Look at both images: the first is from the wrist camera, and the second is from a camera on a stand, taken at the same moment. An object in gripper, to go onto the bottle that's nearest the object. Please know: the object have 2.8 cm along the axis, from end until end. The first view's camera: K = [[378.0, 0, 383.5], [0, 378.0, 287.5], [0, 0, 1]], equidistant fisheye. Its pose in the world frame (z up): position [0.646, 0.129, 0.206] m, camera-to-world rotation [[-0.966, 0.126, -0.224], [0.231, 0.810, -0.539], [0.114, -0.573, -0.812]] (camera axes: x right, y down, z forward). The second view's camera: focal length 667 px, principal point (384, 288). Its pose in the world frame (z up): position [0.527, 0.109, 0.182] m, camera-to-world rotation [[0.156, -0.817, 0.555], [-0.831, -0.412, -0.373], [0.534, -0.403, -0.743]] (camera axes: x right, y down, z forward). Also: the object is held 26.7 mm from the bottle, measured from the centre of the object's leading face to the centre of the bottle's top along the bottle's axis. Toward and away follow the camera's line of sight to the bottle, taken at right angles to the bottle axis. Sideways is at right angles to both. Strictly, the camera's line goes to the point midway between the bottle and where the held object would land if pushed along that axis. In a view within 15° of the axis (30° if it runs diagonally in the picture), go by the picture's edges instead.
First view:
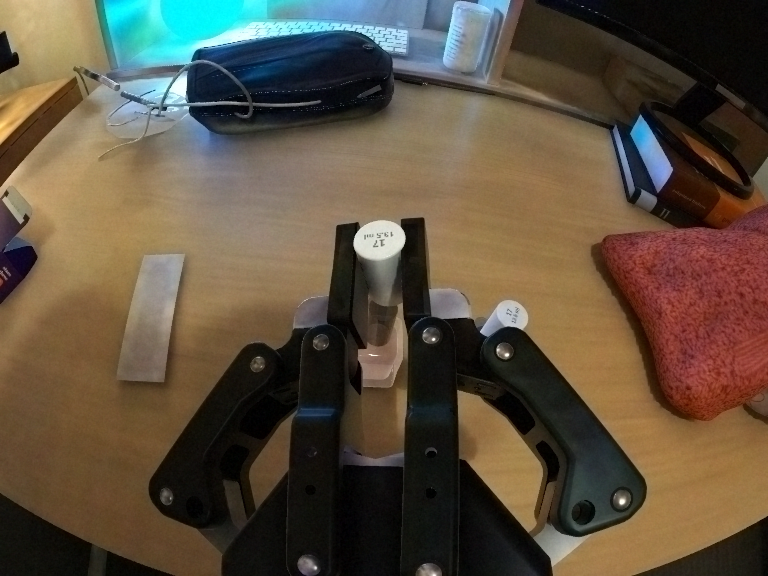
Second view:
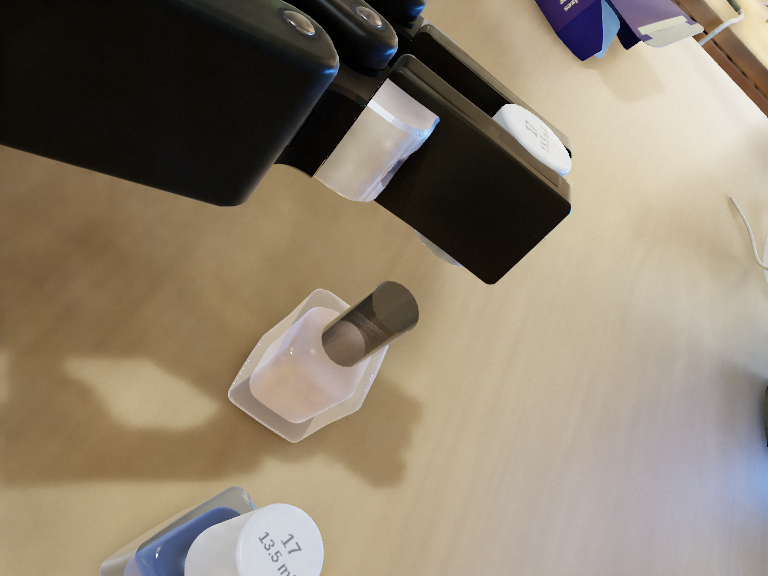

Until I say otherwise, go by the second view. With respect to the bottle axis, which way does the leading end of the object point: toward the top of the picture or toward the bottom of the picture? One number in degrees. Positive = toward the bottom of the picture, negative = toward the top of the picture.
6.8

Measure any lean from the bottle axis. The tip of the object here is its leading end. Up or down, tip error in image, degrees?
Down 6.8°
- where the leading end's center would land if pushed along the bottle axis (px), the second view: (372, 286)
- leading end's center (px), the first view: (390, 286)
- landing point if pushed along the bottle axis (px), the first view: (382, 322)
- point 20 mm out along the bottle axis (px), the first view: (389, 281)
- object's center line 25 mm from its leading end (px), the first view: (380, 243)
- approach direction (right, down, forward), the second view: [-0.53, 0.40, 0.74]

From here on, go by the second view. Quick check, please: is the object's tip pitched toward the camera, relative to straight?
Yes
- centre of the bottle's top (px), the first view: (383, 308)
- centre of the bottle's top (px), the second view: (396, 306)
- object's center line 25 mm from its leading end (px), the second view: (529, 145)
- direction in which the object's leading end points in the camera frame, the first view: [0.14, 0.55, 0.82]
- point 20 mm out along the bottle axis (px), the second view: (448, 270)
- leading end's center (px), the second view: (441, 233)

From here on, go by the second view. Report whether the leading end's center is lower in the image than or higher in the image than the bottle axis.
higher

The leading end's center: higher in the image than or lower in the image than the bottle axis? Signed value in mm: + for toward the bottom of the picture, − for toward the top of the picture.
-6.9

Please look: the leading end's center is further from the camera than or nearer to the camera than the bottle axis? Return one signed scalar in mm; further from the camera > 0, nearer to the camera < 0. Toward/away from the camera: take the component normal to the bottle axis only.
-2.3

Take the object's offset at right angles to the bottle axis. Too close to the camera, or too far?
Too close.

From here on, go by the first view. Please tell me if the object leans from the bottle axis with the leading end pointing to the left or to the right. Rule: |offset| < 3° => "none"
right

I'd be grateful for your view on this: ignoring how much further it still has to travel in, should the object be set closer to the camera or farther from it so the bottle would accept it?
farther
